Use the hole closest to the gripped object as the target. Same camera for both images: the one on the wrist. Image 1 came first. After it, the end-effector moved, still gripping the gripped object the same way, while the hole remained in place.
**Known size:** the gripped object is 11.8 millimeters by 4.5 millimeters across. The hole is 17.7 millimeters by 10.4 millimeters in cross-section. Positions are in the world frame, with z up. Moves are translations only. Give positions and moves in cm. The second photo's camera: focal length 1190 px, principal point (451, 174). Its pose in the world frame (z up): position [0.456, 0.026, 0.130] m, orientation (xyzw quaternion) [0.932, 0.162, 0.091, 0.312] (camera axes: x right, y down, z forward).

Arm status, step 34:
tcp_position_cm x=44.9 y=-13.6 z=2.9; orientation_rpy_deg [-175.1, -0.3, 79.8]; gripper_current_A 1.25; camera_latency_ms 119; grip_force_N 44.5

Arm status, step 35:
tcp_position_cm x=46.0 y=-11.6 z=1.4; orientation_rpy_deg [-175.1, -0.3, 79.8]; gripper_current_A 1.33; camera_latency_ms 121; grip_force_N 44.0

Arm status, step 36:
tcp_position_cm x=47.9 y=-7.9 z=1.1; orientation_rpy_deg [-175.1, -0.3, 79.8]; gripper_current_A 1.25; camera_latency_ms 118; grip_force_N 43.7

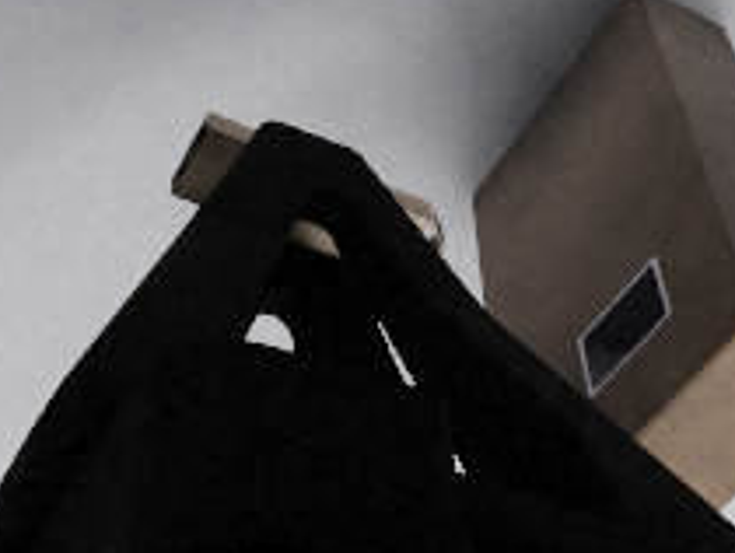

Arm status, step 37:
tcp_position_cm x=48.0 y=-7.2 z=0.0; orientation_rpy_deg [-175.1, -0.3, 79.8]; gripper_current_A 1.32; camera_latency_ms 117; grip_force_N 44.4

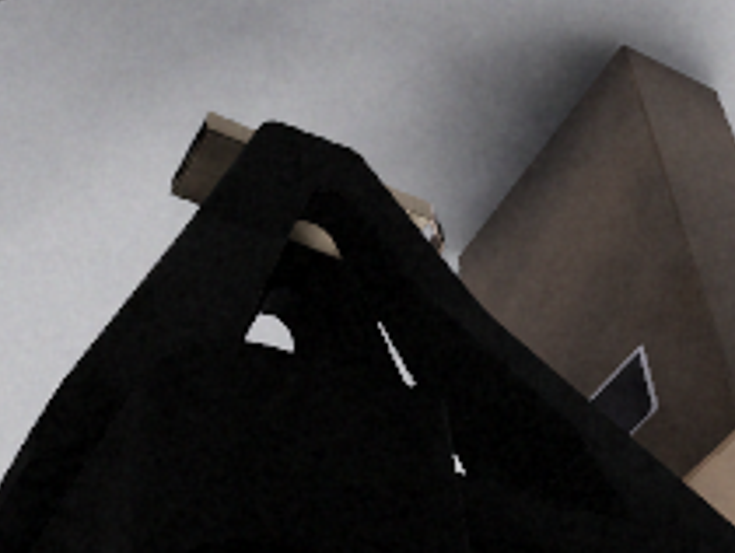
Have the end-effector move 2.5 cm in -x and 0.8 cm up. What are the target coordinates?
x=45.5 y=-7.2 z=0.8
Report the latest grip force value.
44.4 N
